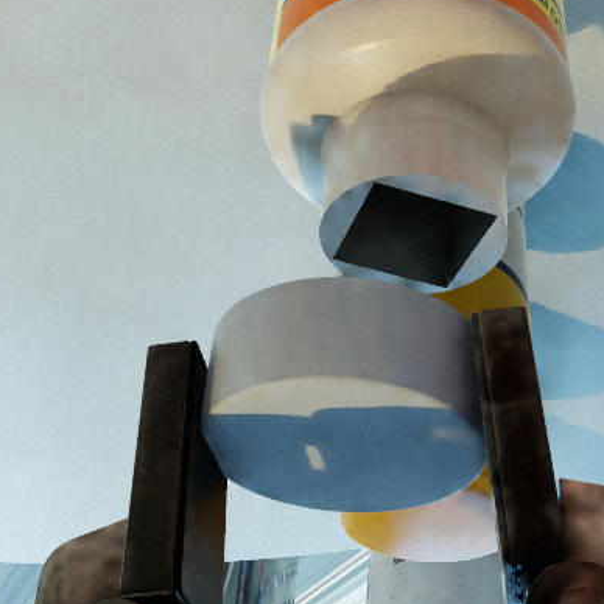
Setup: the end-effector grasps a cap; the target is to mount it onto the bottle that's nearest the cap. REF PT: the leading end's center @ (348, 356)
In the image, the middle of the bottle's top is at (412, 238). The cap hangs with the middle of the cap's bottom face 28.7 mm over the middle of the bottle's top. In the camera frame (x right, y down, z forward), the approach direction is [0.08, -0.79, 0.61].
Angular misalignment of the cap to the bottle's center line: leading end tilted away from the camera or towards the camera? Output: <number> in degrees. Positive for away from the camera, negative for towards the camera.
-2
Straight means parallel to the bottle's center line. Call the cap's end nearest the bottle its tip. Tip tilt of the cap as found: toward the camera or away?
As found, the tip is tilted 2° toward the camera.
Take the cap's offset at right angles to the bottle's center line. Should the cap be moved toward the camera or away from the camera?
away from the camera
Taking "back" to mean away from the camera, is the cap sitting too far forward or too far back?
too far forward
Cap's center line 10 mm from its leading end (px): (344, 417)
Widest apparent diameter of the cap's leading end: 274 px
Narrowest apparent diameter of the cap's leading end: 144 px
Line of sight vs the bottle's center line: 51 deg
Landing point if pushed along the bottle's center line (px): (358, 206)
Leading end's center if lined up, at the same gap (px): (408, 386)
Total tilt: 2 deg
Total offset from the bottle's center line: 11.6 mm
